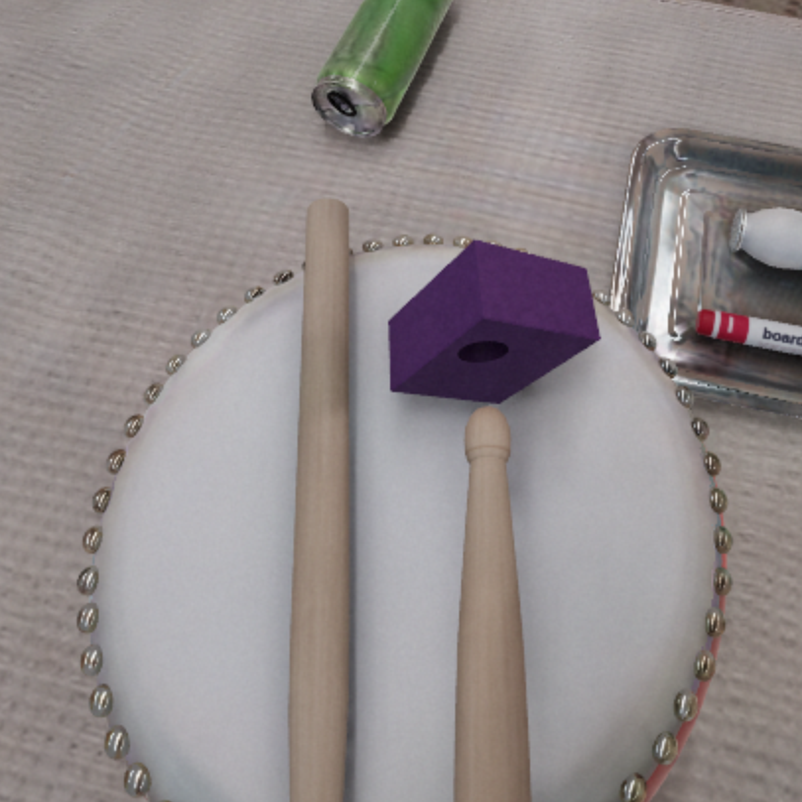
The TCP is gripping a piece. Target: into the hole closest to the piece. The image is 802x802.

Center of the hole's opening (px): [483, 352]
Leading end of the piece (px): [487, 407]
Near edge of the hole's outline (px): [481, 341]
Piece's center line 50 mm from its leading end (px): [490, 594]
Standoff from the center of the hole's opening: 0.0167 m
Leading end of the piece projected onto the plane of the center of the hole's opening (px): [481, 355]
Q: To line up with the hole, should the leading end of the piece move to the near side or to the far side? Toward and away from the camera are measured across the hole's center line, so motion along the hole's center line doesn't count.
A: Near side
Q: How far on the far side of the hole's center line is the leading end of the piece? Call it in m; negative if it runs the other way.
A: 0.0025
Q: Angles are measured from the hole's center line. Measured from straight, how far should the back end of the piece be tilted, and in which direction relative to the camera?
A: 4.5°, away from the camera
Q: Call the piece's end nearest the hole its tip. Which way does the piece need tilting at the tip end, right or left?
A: Left
